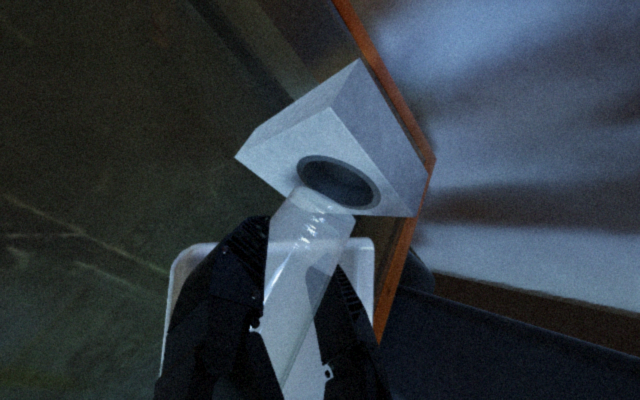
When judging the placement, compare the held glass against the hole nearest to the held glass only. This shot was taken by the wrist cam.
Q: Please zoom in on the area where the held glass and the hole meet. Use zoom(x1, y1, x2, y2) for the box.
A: zoom(160, 30, 510, 380)
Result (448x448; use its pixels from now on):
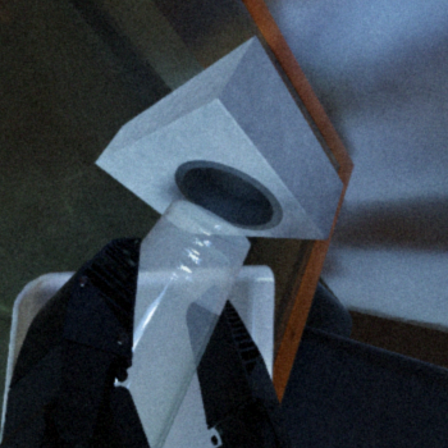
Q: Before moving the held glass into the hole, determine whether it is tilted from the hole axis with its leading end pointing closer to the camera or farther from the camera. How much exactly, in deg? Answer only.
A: 9° closer
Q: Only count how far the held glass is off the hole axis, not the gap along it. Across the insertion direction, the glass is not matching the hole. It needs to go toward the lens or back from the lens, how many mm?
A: Toward the lens, 4.1 mm.
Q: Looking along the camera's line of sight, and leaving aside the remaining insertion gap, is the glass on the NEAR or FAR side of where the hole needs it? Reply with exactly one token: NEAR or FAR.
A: FAR
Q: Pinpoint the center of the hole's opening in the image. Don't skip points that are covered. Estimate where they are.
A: (225, 199)
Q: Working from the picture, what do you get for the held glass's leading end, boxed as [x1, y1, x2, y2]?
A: [173, 197, 251, 246]
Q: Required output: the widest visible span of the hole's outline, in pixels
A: 98
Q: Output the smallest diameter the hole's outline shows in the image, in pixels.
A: 45
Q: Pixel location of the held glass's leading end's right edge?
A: (250, 245)
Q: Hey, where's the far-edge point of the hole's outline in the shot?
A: (217, 216)
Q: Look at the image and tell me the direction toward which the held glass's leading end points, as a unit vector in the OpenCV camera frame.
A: [0.50, -0.84, 0.22]
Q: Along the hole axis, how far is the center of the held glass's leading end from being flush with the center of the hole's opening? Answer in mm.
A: 14.7 mm
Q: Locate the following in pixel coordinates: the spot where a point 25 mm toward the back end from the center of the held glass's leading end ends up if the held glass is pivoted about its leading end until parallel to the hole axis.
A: (191, 263)
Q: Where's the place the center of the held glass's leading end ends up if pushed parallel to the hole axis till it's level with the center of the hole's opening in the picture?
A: (221, 201)
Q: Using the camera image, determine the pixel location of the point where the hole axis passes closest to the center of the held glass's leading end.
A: (215, 221)
